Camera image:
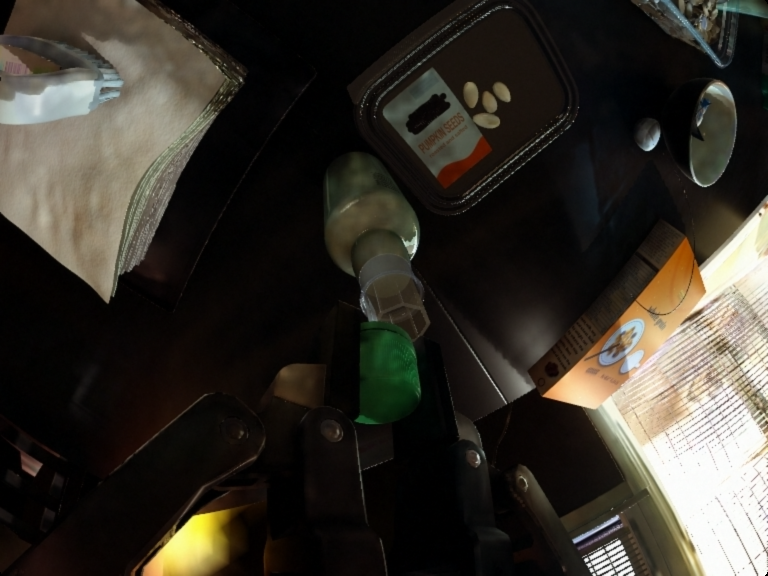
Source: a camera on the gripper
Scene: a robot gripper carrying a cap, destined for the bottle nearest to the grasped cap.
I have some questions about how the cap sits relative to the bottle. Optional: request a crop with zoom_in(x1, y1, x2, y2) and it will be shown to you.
zoom_in(260, 230, 490, 460)
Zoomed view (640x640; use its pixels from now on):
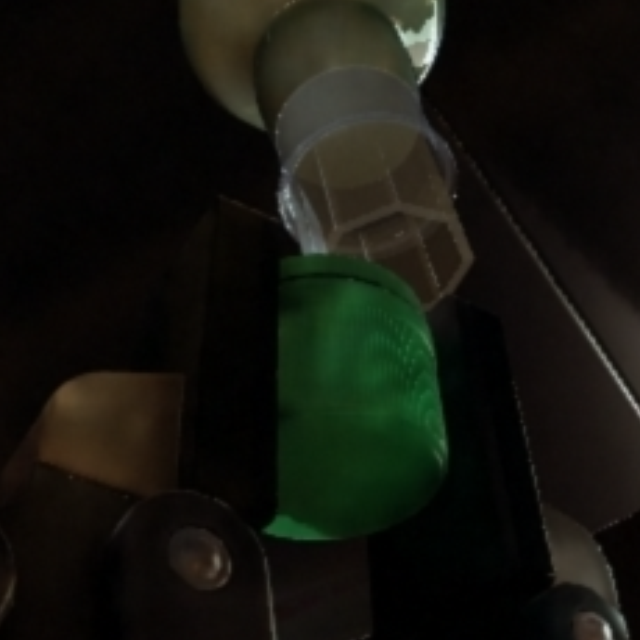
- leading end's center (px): (317, 332)
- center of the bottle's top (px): (392, 267)
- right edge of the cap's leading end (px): (424, 313)
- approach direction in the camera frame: [-0.17, -0.59, 0.79]
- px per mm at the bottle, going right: 8.2
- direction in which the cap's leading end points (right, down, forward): [-0.06, -0.59, 0.81]
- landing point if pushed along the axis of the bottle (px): (308, 288)
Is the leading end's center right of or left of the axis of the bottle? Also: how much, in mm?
10 mm left
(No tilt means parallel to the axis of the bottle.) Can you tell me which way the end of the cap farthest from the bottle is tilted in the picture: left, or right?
Left
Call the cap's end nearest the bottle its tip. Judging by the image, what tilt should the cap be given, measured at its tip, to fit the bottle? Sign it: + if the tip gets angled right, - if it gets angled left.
-6°
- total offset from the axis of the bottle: 10 mm
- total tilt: 7°
